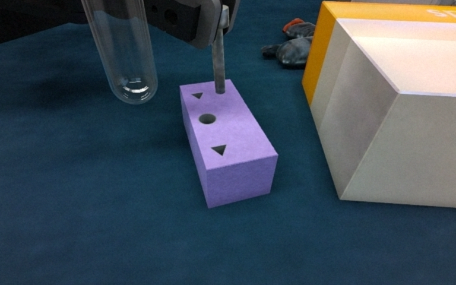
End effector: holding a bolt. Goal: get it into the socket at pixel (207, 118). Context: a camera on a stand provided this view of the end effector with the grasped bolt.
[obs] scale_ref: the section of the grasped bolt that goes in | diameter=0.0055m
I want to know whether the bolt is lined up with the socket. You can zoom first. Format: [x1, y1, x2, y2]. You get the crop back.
[170, 60, 290, 180]
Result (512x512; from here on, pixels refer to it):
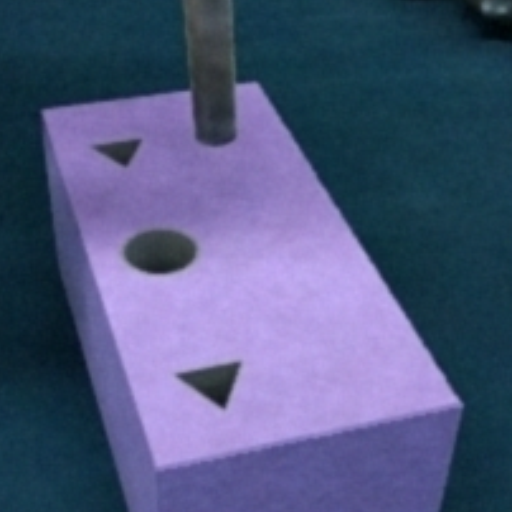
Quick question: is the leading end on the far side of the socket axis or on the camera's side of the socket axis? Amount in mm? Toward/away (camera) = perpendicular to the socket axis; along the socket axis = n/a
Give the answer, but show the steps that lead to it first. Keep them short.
Leading end at [216, 137], socket at [160, 251]
Gap along the axis ≈ 14.0 mm
Pushed straight in, it lands at [216, 226]
Its miss has a component of 24.4 px away from the camera
Scale that way ≈ 4.42 px/mm
Offset = 24.4 / 4.42 = 5.5 mm
=> Far side, 5.5 mm
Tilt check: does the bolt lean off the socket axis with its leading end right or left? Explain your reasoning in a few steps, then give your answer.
Leading end at [216, 137]
10 mm back along its center line: [211, 64]
If it were straight, that would be at [216, 65]
The difference has a component of 4.8 px left
At about 8.2 px/mm, that's 4.8 / 8.2 = 0.6 mm
Its tail end leans asin(0.6 / 10) = 3° that way, so its leading end points right
=> Right
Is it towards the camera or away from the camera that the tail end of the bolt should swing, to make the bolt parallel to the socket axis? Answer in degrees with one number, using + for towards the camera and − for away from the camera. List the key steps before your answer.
Leading end at [216, 137]
10 mm back along its center line: [211, 64]
If it were straight, that would be at [216, 65]
The difference has a component of 1.4 px away from the camera
At about 3.92 px/mm, that's 1.4 / 3.92 = 0.4 mm
Its tail end leans asin(0.4 / 10) = 2° that way, so its leading end points towards the camera
=> 2
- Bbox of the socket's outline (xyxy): [124, 230, 196, 273]
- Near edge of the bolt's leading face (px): [216, 148]
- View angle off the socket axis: 53°
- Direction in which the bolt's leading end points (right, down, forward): [0.04, 0.76, 0.65]
